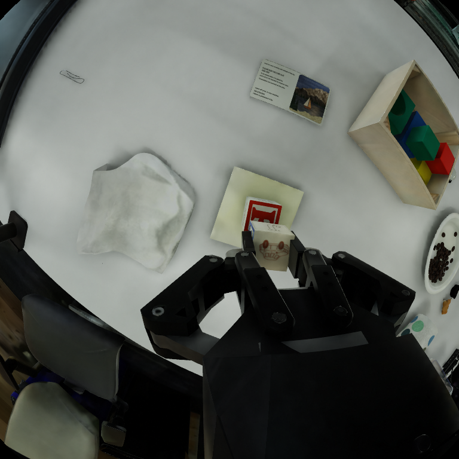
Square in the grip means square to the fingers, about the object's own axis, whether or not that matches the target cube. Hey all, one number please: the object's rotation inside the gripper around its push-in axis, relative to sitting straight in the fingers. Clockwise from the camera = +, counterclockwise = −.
8°
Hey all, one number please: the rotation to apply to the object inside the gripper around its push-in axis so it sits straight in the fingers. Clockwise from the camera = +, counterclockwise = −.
-8°
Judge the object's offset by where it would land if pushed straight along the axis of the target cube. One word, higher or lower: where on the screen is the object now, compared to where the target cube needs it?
lower
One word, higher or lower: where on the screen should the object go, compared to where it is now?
higher
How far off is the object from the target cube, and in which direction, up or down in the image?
16 mm down
